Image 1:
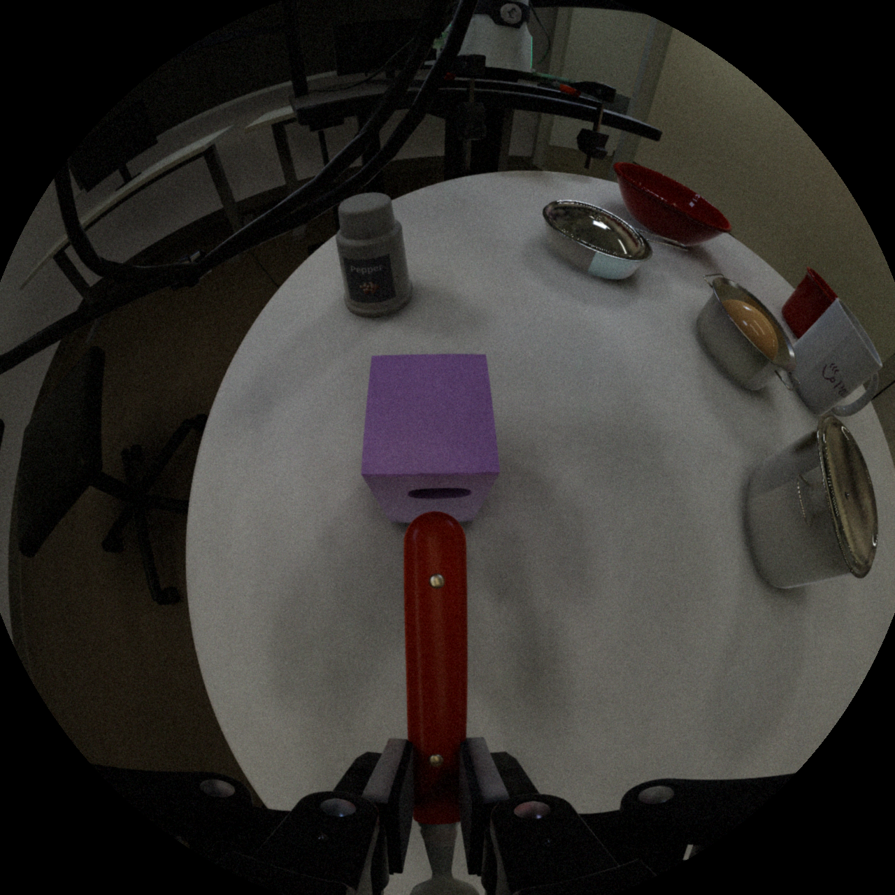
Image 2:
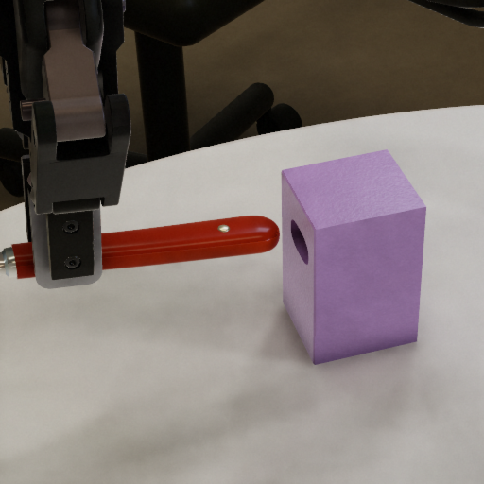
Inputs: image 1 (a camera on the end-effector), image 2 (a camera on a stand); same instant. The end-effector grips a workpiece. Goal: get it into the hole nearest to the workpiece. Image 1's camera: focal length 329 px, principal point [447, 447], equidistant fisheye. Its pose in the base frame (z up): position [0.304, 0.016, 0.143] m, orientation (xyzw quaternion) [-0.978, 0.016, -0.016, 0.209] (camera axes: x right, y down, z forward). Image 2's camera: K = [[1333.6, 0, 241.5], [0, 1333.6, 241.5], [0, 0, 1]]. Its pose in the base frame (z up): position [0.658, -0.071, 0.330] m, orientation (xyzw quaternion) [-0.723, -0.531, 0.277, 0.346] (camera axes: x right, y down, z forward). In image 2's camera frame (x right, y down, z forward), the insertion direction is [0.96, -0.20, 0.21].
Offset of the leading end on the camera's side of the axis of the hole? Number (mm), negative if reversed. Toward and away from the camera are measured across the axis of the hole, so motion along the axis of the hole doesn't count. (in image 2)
2.0

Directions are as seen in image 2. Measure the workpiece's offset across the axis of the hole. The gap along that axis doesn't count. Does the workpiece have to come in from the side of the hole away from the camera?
No

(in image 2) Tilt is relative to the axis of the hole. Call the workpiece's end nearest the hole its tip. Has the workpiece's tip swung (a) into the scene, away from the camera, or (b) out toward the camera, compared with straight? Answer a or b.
a

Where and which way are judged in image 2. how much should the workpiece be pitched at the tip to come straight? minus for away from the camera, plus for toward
+1.9°
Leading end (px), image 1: [434, 512]
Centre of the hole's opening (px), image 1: [439, 493]
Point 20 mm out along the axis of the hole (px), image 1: [441, 558]
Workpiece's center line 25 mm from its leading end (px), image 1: [436, 600]
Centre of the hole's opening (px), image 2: [299, 241]
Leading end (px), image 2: [278, 231]
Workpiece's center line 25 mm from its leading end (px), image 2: [209, 241]
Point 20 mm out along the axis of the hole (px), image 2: [244, 253]
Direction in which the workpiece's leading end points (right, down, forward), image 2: [0.96, -0.14, 0.24]
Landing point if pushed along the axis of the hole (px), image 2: [297, 227]
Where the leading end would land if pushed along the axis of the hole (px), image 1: [433, 488]
